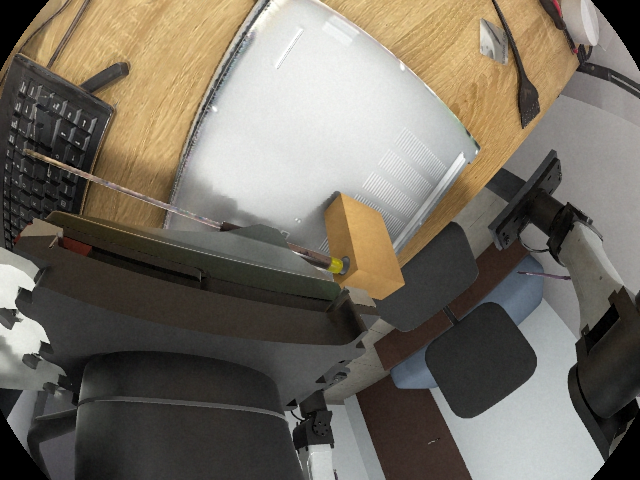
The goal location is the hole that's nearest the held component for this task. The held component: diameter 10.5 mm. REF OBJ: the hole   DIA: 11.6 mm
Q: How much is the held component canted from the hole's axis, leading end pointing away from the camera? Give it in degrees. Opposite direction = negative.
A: 1.1
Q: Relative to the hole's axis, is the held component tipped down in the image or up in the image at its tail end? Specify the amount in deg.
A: up, 0.8 degrees
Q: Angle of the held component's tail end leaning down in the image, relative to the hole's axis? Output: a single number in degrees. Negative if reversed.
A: -0.8
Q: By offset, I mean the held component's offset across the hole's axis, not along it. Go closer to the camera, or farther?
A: Closer.
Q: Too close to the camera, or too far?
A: Too far.
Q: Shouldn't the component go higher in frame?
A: Yes
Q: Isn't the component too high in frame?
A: No
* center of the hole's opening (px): (343, 265)
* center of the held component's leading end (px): (339, 267)
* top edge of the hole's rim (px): (346, 257)
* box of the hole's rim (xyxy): [338, 257, 349, 273]
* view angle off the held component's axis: 55.3 degrees
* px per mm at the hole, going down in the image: 1.4
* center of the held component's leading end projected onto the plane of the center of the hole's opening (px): (340, 267)
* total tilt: 1.3 degrees
